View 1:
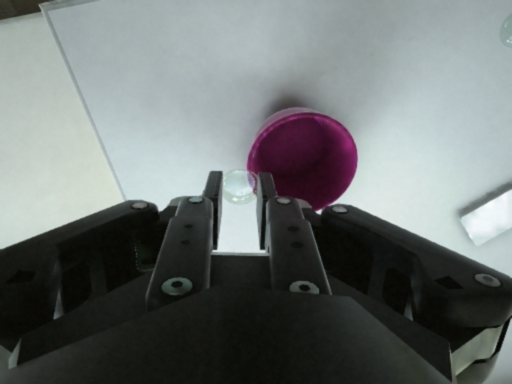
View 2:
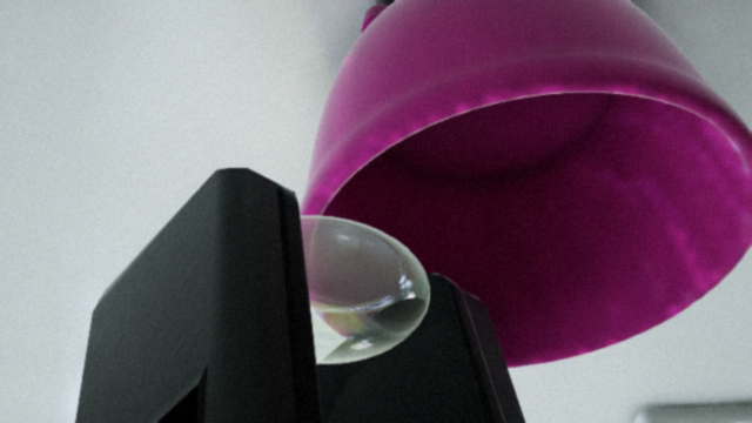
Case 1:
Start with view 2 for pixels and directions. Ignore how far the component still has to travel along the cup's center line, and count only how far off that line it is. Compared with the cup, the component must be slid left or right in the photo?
Right

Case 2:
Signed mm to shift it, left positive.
-21.5 mm

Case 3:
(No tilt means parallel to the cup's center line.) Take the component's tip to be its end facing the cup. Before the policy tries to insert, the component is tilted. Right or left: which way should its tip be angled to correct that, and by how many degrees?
Left, 7 degrees

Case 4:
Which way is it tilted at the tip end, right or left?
right

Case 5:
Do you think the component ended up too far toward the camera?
Yes
